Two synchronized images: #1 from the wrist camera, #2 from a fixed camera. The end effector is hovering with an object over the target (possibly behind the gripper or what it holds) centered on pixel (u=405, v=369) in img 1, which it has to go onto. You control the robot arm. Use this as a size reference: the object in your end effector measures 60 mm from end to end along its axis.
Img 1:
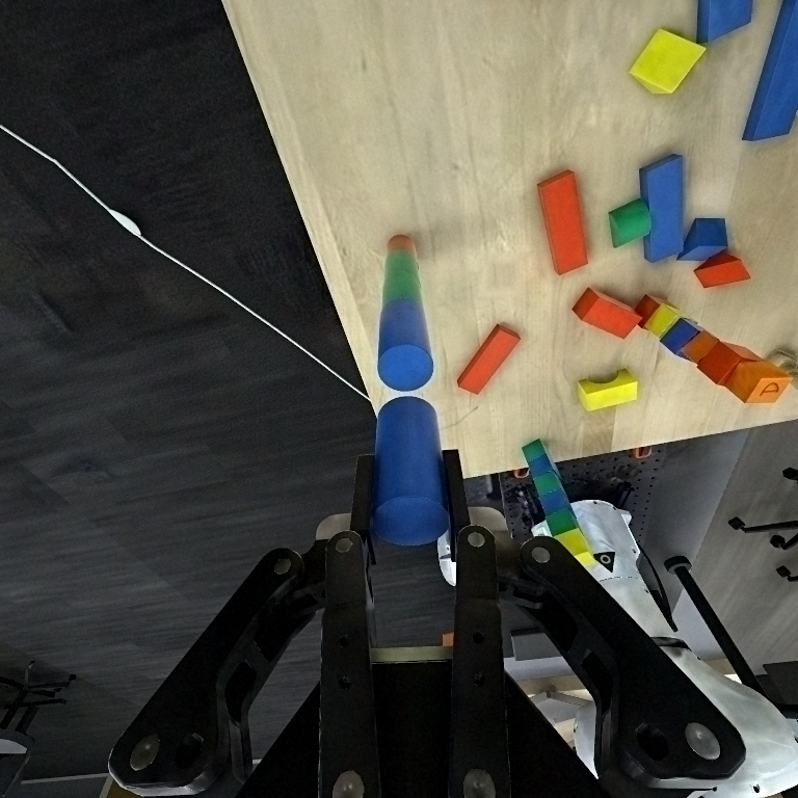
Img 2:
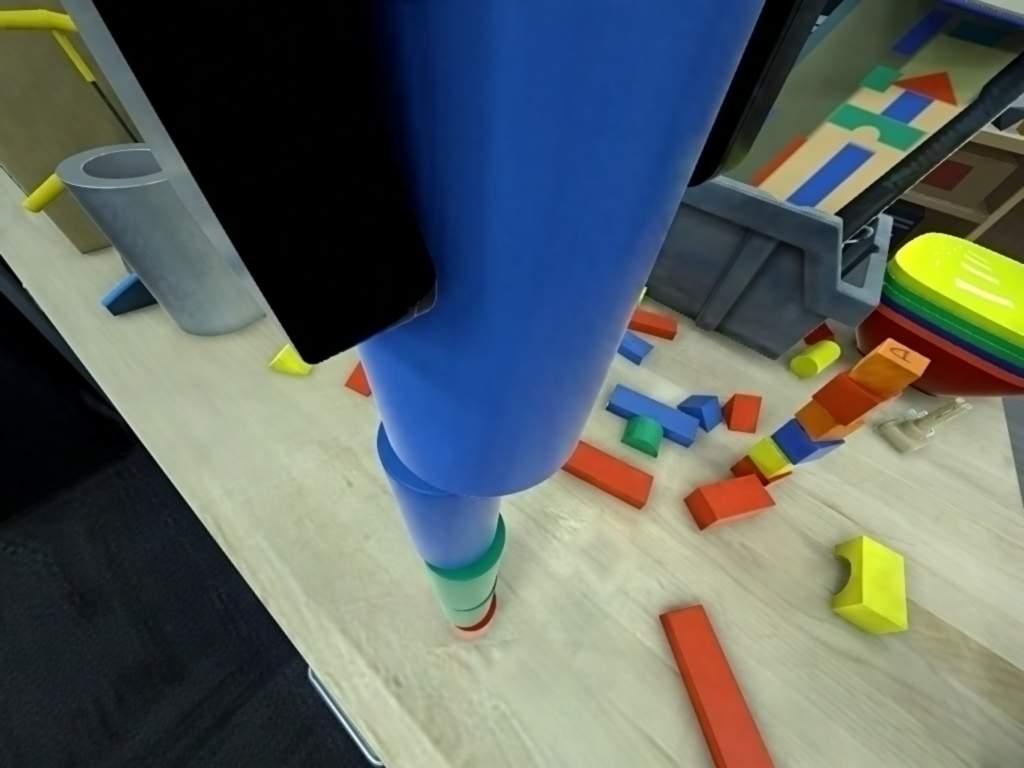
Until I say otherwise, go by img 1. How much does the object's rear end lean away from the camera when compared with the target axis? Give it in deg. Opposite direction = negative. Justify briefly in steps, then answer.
If it were straight, the object would be seen about 41° from end-on
It's seen about 40° from end-on
Its rear end leans 41 - 40 = 1° toward the camera, so its leading end points away from the camera
So: -1
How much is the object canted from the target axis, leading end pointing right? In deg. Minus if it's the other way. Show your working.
Leading end at (407, 419)
50 mm back along its center line: (410, 502)
If it were straight, that would be at (412, 503)
The difference has a component of 2.0 px left
At about 2.58 px/mm, that's 2.0 / 2.58 = 0.8 mm
Its rear end leans asin(0.8 / 50) = 1° that way, so its leading end points right
So: 1
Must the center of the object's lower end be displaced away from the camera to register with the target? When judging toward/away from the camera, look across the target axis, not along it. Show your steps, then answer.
Img 1: leading end at (407, 419), target at (405, 369)
Img 2: leading end at (486, 404), target at (446, 430)
Let g be the gap along the axis, d the offset away from img 1's camera, and s the offset to the right in img 1
s ≈ -0.7 mm
In img 1 it looks 24.6 mm out along the axis: 0.55 g + 0.84 d = 24.6
In img 2 it looks 3.3 mm out along the axis: 0.53 g - 0.72 d + 0.44 s = 3.3
Solving: g = 24.7 mm, d = 13.1 mm
So: No
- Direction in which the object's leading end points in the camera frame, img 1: [-0.01, -0.59, 0.80]
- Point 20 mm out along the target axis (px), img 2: (441, 370)
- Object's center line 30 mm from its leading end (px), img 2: (493, 201)
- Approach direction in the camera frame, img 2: [-0.10, 0.63, 0.77]
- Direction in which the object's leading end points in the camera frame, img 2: [-0.08, 0.64, 0.77]
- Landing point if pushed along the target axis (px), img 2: (480, 476)
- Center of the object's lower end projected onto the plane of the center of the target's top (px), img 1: (405, 389)
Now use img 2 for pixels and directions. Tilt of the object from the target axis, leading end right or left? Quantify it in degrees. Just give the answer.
Right, 1°
